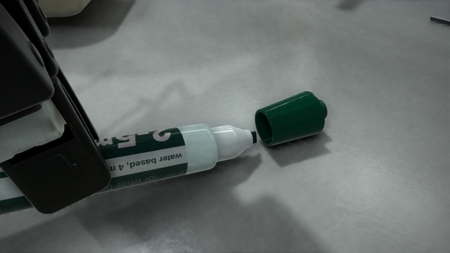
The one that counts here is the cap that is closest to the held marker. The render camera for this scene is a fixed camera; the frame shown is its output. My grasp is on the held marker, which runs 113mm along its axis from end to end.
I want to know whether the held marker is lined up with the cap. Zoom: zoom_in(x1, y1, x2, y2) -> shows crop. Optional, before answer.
zoom_in(200, 90, 300, 190)
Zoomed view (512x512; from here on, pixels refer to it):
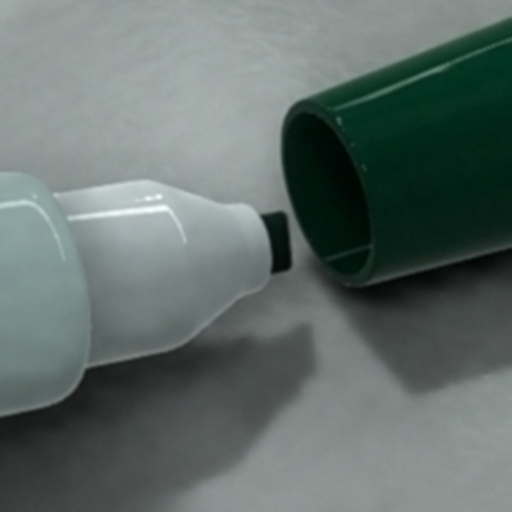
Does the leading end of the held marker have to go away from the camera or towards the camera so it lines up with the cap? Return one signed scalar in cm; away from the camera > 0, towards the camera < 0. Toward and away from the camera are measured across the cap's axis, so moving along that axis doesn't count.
-0.10
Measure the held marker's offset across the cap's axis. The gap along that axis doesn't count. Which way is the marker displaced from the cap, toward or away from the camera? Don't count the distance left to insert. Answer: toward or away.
away
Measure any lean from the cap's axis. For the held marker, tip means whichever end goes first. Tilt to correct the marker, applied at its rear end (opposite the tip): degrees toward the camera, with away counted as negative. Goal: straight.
-6.3°
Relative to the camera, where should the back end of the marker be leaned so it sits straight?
Away from the camera
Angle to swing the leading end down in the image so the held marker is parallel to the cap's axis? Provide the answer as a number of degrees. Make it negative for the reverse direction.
-7.0
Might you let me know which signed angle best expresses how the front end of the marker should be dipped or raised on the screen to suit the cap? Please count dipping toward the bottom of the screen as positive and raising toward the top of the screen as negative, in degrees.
-7.0°
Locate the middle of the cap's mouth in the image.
[326, 194]
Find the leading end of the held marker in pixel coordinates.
[297, 236]
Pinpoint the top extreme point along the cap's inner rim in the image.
[298, 113]
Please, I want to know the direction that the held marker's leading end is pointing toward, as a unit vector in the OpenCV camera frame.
[0.90, -0.15, 0.40]
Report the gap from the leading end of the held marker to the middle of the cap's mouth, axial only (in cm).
0.31 cm
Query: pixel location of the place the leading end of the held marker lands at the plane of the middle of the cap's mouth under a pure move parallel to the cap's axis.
[331, 225]
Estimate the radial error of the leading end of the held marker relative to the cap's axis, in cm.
0.26 cm
